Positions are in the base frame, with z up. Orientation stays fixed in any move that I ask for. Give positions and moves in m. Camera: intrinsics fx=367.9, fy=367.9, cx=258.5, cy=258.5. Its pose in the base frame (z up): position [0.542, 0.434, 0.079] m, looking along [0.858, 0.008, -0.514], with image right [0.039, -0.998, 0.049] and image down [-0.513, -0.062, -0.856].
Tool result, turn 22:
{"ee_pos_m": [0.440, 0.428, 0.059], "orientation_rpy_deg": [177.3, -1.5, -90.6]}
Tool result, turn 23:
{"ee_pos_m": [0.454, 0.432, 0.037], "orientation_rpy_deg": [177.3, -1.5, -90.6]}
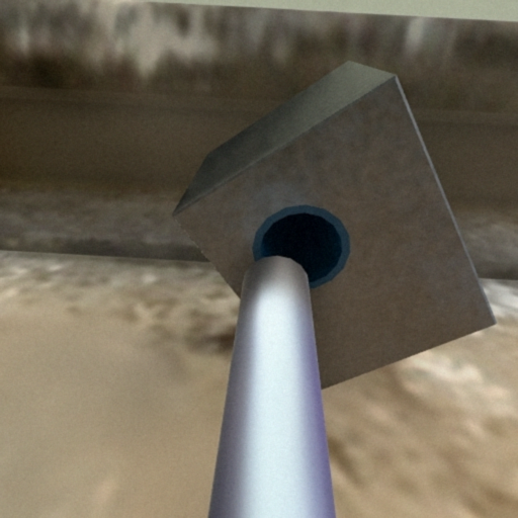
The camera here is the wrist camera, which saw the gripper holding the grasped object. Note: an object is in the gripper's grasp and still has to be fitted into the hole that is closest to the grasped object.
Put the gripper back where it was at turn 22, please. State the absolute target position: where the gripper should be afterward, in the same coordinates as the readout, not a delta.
[0.440, 0.428, 0.059]
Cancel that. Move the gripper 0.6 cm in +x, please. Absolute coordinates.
[0.460, 0.432, 0.037]
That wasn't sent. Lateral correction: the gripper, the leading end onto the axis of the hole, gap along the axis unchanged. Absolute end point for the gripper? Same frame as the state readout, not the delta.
[0.454, 0.427, 0.037]
